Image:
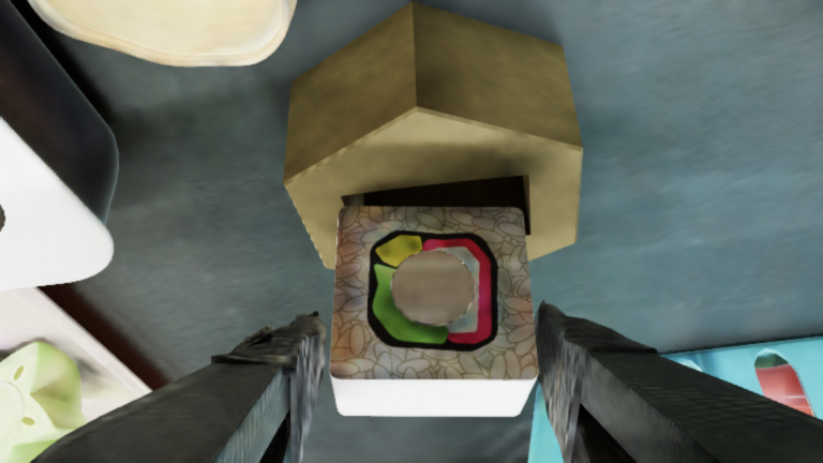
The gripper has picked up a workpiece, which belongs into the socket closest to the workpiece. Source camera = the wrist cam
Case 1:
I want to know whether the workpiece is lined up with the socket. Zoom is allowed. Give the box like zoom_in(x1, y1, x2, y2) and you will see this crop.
zoom_in(220, 40, 620, 440)
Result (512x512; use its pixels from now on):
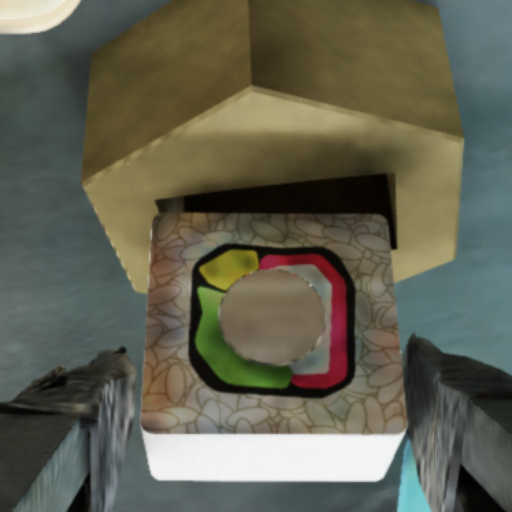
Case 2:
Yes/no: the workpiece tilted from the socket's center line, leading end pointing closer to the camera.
yes
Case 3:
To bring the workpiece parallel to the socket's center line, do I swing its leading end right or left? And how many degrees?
1° left
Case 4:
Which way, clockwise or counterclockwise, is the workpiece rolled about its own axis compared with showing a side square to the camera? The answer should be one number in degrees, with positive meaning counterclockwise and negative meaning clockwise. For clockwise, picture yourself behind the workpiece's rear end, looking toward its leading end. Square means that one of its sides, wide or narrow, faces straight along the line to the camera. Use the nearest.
-3
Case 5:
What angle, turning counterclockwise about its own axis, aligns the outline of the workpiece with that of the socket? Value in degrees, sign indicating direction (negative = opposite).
10
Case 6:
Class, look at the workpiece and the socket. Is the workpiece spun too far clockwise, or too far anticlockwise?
clockwise
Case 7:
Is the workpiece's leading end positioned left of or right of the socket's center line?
left
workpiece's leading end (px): (267, 247)
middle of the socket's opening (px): (281, 225)
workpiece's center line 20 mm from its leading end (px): (269, 357)
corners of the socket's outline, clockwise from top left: (153, 198), (395, 171), (397, 250), (183, 272)
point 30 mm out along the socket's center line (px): (290, 389)
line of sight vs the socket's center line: 56°
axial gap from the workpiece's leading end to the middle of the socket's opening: 4.3 mm
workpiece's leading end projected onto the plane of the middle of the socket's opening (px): (266, 226)
